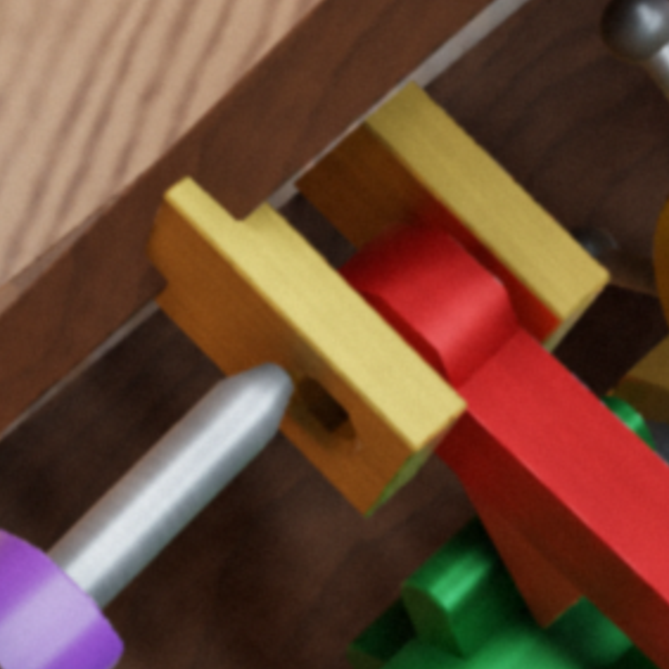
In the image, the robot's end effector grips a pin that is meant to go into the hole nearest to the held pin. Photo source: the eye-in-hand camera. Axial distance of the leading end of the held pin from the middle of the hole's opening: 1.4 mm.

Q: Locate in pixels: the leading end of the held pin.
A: (281, 374)

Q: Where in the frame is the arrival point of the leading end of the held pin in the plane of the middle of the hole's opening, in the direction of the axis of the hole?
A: (293, 363)

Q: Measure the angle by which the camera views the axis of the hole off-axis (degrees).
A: 66.0 deg

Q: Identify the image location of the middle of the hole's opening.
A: (319, 414)

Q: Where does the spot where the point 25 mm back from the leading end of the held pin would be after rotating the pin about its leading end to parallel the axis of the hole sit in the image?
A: (50, 576)

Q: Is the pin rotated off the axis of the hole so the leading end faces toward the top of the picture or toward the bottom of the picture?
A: up

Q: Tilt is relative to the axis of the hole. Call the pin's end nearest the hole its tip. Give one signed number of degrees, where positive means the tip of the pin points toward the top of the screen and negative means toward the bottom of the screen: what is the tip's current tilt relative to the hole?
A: 3.5

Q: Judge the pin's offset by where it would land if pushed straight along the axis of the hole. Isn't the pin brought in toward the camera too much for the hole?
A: Yes

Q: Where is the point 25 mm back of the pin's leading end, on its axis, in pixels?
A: (60, 595)

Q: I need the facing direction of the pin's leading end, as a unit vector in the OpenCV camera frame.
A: [0.69, -0.69, 0.22]
